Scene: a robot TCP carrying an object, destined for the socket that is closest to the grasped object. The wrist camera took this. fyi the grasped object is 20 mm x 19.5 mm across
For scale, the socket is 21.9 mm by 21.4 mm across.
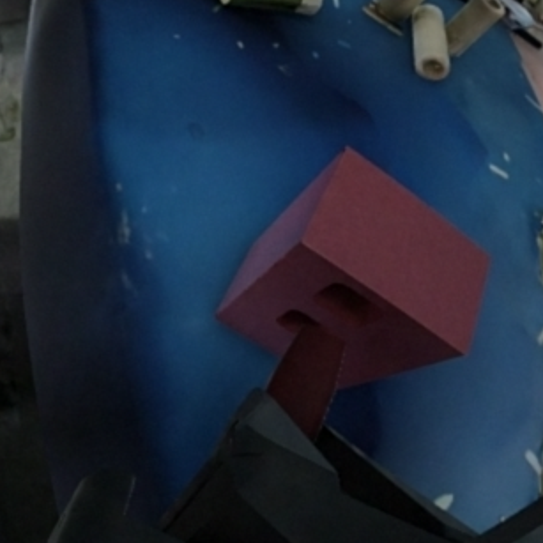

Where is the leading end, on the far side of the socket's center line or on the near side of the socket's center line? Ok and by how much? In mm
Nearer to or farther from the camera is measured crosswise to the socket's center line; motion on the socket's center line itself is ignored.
far side, 1.5 mm
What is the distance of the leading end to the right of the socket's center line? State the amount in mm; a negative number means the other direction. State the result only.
-4.2
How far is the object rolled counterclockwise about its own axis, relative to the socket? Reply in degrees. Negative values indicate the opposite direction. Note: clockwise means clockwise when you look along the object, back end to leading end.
14
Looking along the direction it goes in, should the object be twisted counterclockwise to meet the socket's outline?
No.
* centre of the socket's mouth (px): [348, 306]
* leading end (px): [320, 339]
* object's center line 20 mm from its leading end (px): [297, 393]
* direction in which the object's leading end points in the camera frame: [0.40, -0.83, 0.38]
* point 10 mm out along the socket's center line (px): [337, 330]
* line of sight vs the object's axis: 67°
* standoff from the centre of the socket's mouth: 14.8 mm
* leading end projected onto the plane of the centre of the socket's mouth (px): [335, 303]
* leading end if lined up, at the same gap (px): [332, 343]
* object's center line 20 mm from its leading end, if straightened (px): [297, 393]
